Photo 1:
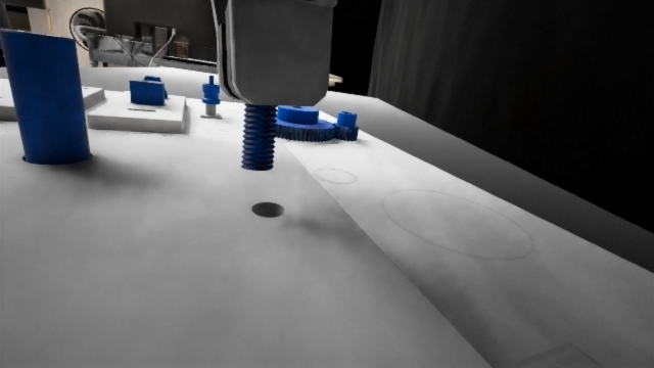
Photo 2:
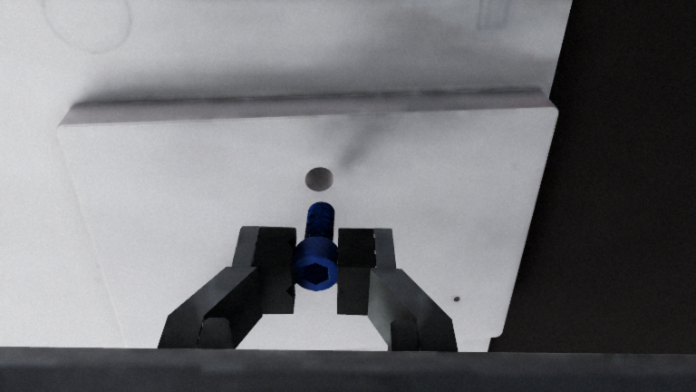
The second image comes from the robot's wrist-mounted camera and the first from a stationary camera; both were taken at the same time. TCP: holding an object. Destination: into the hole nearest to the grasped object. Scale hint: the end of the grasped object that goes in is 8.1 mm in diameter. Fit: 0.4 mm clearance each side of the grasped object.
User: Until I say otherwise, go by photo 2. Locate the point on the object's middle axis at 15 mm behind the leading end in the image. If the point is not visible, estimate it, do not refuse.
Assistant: [318, 242]
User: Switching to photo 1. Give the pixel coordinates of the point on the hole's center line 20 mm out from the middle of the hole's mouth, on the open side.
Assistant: [274, 138]
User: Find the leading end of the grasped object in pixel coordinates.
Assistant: [257, 167]
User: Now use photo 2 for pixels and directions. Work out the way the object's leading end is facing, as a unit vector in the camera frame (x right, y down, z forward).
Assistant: [0.01, -0.55, 0.83]
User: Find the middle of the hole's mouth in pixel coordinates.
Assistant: [319, 179]
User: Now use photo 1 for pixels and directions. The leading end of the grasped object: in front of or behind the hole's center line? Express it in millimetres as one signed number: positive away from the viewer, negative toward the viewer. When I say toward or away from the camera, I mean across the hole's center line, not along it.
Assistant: -0.5
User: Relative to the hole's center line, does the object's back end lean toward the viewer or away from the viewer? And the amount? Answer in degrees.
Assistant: 7.3° away
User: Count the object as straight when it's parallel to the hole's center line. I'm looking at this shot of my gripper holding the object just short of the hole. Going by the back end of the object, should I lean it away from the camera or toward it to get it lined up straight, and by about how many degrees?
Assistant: Toward the camera, 7.3°
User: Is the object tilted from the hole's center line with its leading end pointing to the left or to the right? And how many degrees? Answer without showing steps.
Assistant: 0.4° right
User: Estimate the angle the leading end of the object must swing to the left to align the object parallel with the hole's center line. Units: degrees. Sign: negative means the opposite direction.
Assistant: 0.4
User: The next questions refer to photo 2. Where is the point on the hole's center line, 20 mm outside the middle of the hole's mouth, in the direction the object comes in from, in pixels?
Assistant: [324, 217]
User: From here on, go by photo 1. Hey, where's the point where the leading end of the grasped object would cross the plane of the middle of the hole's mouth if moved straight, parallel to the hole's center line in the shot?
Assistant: [254, 209]
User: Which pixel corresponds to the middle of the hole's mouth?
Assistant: [268, 209]
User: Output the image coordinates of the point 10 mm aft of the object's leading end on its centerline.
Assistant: [259, 128]
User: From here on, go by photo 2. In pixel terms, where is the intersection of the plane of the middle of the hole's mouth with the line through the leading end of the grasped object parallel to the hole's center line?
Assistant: [318, 189]
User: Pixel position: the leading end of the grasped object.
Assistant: [321, 211]
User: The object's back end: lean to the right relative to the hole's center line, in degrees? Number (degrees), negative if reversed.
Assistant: -7.0
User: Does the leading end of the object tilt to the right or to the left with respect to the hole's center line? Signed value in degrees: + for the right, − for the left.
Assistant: 7.0
